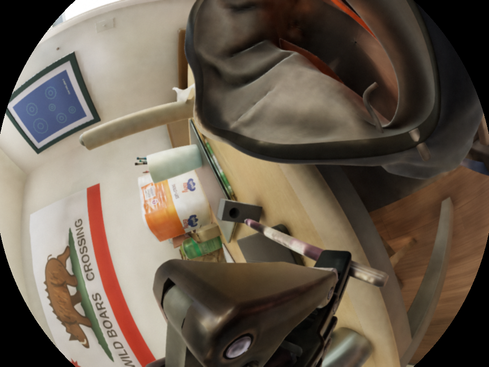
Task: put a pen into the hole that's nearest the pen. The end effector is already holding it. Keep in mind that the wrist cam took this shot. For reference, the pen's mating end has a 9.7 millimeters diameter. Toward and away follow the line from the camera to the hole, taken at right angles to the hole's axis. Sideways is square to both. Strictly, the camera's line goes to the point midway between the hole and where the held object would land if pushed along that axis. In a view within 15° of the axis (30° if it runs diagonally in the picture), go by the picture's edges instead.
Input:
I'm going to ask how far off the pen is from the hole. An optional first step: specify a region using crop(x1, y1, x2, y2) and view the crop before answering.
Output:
crop(190, 170, 290, 270)
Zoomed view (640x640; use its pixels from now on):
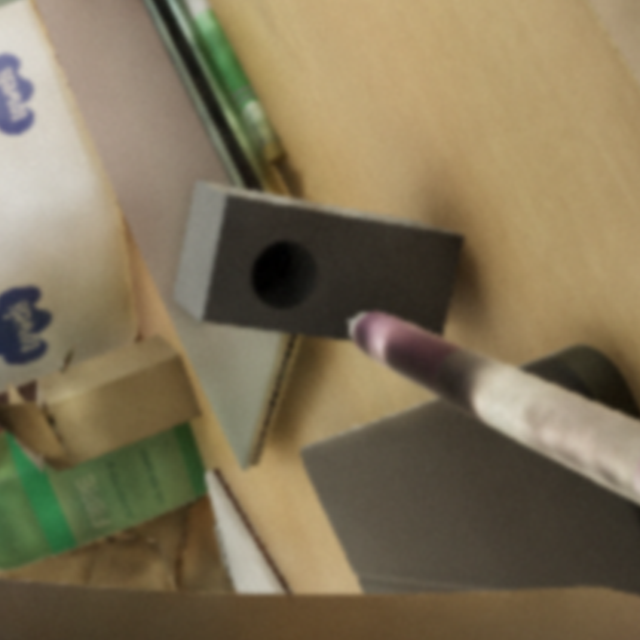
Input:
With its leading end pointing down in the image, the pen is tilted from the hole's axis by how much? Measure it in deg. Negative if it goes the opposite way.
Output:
1
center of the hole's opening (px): [284, 275]
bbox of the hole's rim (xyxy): [251, 240, 317, 309]
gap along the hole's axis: 18 mm
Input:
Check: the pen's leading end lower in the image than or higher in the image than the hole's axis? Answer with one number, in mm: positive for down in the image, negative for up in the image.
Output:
2
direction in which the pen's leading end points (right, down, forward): [-0.43, -0.03, 0.90]
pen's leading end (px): [349, 320]
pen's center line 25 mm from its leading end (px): [405, 349]
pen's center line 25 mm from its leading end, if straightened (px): [401, 350]
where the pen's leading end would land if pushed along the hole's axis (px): [316, 302]
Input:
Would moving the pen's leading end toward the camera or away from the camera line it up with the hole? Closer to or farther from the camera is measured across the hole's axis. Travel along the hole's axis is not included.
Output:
toward
